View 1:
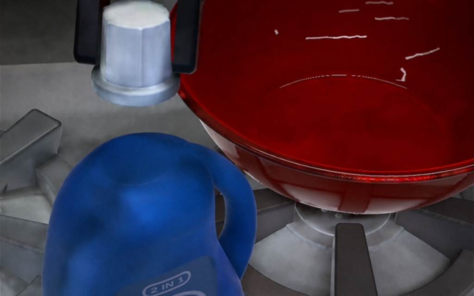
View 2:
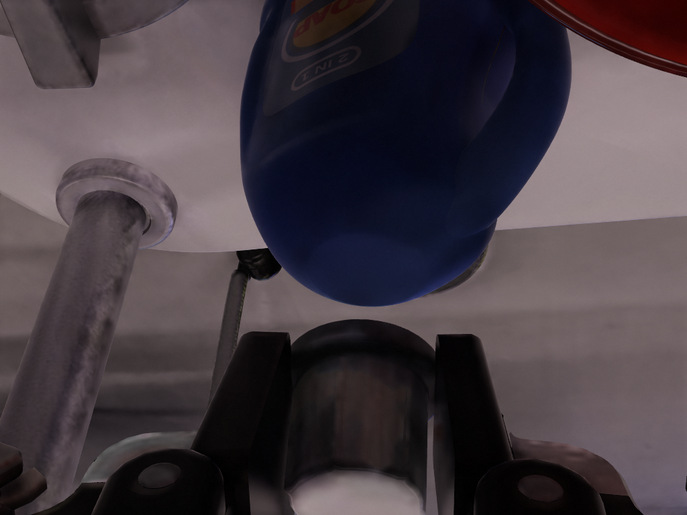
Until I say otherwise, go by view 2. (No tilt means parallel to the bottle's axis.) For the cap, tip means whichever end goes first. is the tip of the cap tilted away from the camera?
yes
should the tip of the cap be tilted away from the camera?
no
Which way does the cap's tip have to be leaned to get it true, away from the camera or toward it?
Toward
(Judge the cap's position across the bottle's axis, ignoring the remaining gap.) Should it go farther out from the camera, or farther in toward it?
Farther out from the camera, 5.3 mm.
